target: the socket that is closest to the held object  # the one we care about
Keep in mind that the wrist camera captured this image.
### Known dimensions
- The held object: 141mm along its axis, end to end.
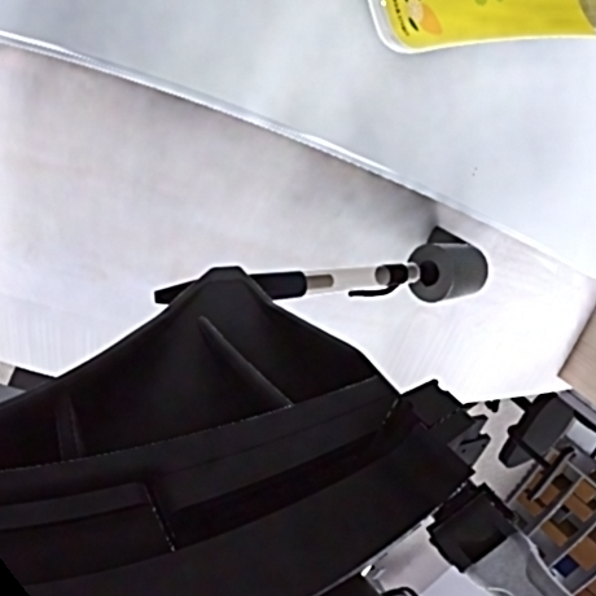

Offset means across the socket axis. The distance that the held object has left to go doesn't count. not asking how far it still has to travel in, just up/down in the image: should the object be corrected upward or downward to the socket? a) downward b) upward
a

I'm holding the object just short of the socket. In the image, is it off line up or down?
up

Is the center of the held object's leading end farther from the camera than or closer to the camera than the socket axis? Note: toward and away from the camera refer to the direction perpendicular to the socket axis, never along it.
farther
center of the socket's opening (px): [428, 273]
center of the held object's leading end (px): [423, 271]
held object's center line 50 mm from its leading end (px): [358, 277]
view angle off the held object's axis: 38°
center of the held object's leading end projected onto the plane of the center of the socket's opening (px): [424, 271]
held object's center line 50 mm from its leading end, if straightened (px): [359, 277]
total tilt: 1°
